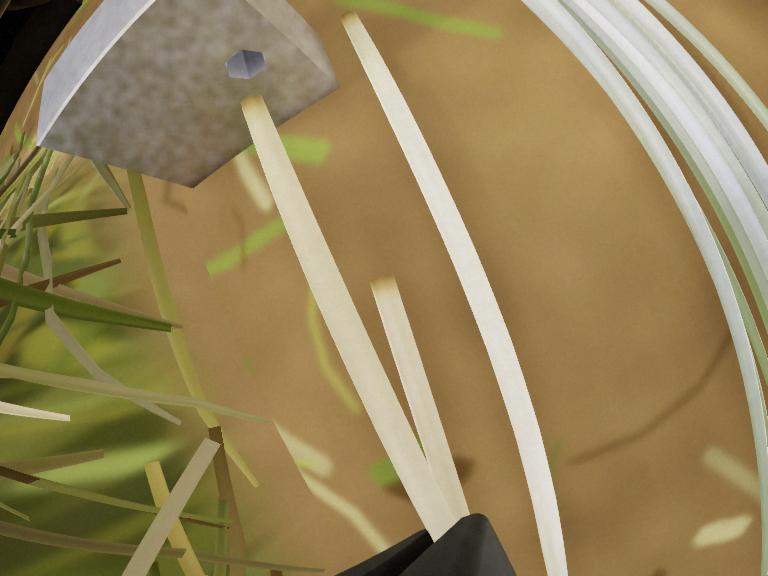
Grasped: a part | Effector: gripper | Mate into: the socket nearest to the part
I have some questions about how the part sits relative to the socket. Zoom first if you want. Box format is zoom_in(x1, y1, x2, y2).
zoom_in(100, 0, 370, 270)
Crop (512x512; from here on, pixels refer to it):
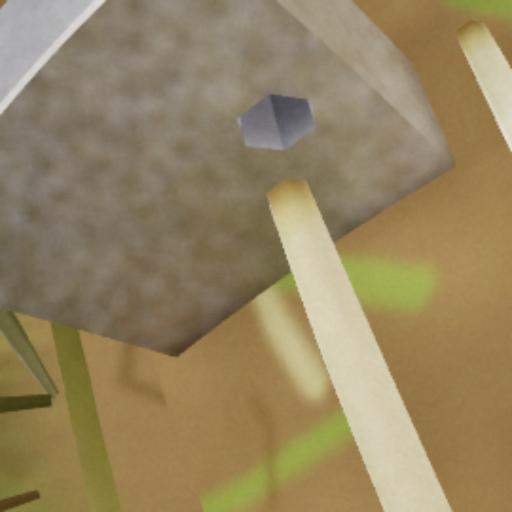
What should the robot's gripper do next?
Tilt the part's tail end 6° left, pivoting on its leading end. Shift the part 2 mm away from the camera. Then guide it straight in.
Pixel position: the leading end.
[287, 193]
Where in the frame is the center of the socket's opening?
[277, 123]
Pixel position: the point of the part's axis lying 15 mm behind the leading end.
[344, 327]
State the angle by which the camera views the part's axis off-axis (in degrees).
51
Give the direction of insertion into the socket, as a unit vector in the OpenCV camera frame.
[-0.35, -0.93, 0.15]
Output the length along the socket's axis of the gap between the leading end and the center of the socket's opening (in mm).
11
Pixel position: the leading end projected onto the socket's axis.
[299, 204]
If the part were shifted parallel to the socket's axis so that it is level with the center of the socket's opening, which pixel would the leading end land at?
[266, 111]
